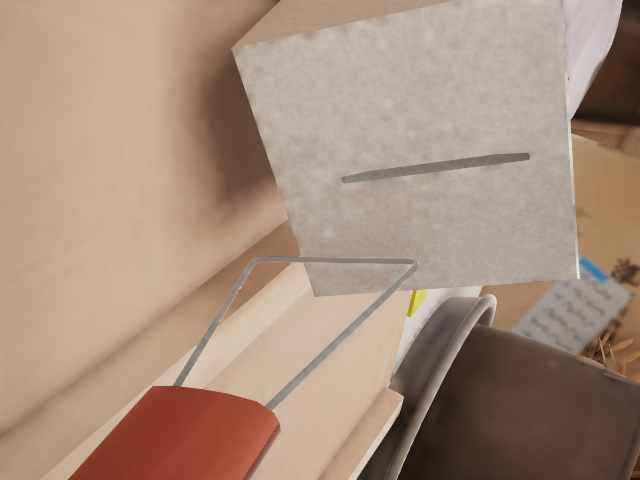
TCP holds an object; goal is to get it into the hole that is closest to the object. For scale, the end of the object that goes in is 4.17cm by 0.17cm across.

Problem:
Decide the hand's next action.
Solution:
Swing the object's tail end 12° right, pivoting on its leading end. Move the object 15.9 mm right and 18.0 mm closer to the camera. Then guide it straight in.
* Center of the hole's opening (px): (431, 167)
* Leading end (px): (333, 258)
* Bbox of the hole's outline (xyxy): [341, 153, 530, 182]
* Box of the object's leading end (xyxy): [257, 255, 420, 261]
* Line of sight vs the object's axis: 42°
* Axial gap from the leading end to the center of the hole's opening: 18.1 mm
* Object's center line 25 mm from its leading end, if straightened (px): (306, 335)
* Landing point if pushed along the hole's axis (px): (348, 214)
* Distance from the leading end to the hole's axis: 24.0 mm
